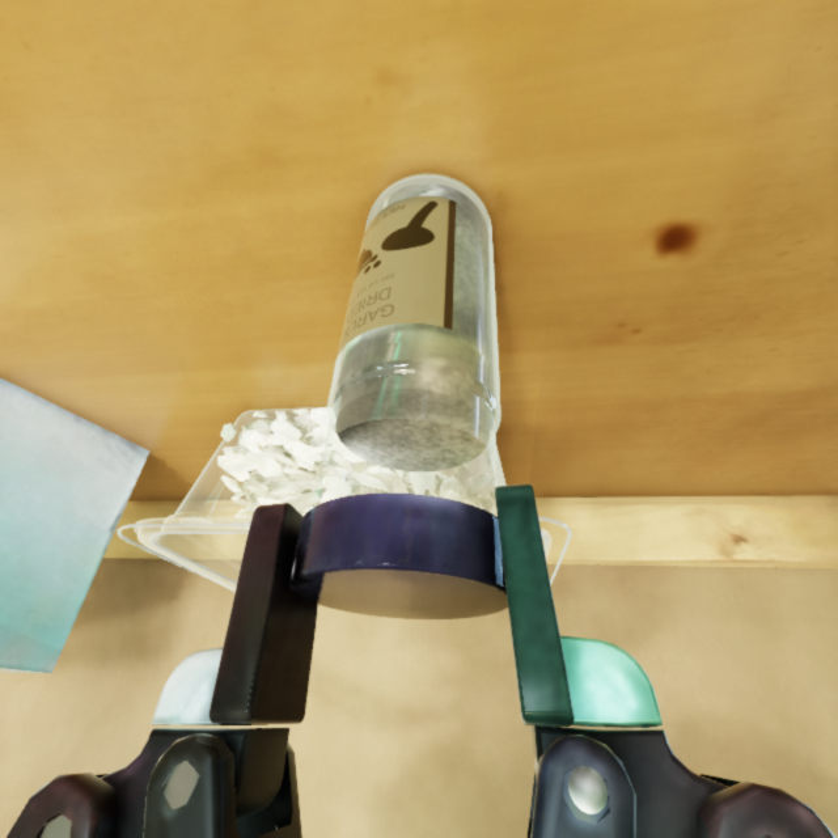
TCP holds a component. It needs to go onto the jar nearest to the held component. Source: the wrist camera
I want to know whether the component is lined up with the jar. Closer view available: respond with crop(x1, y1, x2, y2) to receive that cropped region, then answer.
crop(250, 390, 550, 690)
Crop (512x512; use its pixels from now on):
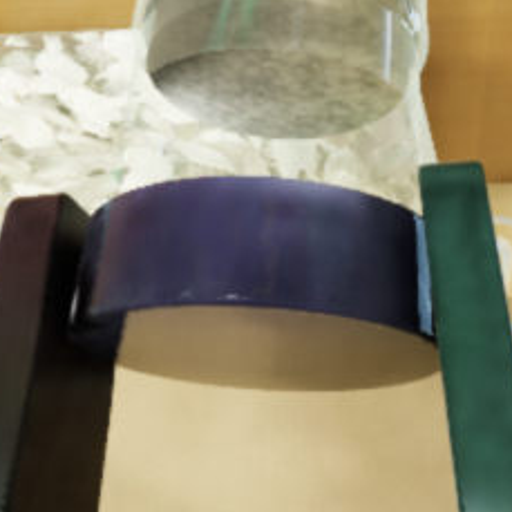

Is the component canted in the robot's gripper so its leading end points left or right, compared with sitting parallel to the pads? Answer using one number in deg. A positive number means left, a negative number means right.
-3.1

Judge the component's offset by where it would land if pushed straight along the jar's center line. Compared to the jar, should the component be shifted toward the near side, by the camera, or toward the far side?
Toward the near side, 3 mm.

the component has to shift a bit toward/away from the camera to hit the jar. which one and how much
toward, 3 mm

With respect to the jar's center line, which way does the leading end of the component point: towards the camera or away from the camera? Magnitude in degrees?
towards, 0.5 degrees

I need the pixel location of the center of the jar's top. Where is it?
[277, 78]

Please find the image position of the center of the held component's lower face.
[267, 248]

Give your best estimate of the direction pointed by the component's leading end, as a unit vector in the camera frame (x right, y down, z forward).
[0.05, -0.83, 0.55]

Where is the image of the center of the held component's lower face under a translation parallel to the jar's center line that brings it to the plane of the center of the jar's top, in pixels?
[279, 89]
